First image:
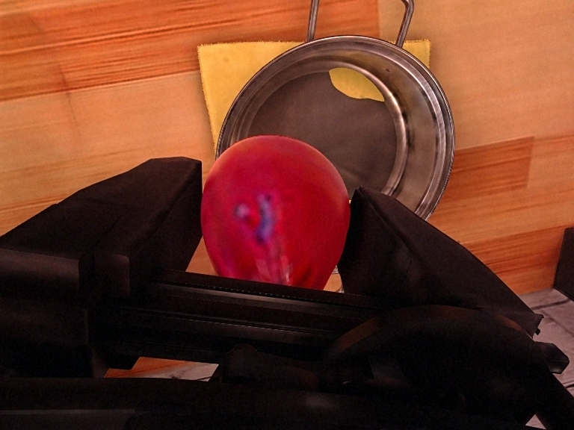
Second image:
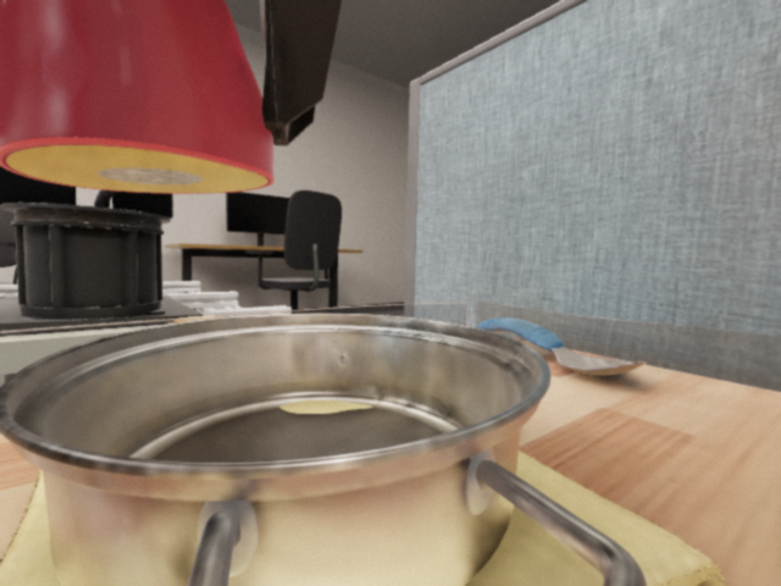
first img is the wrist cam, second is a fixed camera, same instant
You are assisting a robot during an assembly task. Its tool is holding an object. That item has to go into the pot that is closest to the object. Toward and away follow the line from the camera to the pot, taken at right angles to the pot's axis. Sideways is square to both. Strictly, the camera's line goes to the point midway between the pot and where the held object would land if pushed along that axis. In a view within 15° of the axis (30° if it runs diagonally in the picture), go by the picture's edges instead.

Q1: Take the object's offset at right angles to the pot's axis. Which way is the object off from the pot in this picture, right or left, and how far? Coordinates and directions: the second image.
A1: Left, 29.8 mm

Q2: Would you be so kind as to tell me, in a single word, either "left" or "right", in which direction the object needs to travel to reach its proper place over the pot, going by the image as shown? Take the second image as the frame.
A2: right

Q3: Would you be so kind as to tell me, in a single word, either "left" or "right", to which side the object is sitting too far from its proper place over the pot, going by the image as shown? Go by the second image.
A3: left

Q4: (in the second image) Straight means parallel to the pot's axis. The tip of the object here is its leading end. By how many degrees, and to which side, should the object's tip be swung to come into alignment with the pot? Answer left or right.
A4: 3 degrees, left

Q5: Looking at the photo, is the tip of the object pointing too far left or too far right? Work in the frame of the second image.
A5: It's pointing too far right.

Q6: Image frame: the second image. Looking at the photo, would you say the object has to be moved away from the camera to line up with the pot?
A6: Yes

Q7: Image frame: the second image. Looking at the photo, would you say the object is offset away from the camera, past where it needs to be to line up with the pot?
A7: No
